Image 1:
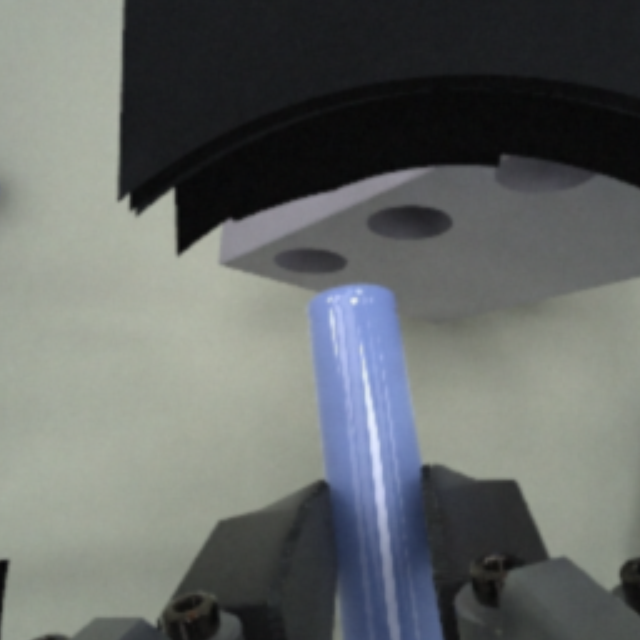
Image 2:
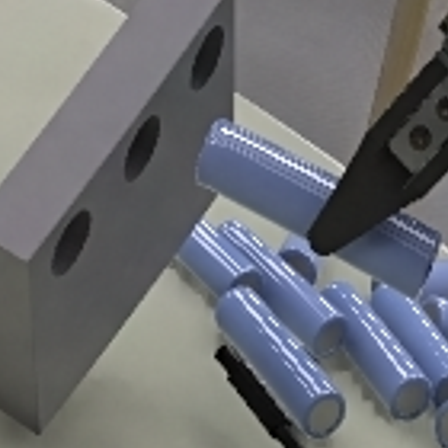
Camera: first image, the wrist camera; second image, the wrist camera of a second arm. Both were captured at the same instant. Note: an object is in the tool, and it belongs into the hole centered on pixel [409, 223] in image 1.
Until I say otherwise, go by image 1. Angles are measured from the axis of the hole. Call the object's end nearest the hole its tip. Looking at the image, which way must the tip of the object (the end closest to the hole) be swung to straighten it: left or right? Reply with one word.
right
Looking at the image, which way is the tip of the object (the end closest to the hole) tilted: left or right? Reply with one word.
left
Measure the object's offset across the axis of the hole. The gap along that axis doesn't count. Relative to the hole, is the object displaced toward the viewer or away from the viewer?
Toward the viewer
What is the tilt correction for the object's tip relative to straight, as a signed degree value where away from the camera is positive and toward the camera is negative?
-2°
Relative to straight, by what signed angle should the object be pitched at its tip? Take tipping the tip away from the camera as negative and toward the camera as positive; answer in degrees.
+2°
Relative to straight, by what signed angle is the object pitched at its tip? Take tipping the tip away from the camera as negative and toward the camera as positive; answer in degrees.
-2°
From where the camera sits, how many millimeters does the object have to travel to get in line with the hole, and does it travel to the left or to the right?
12 mm, to the right
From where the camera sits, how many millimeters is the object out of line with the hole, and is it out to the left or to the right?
12 mm, to the left
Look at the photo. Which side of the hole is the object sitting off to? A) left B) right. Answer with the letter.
A
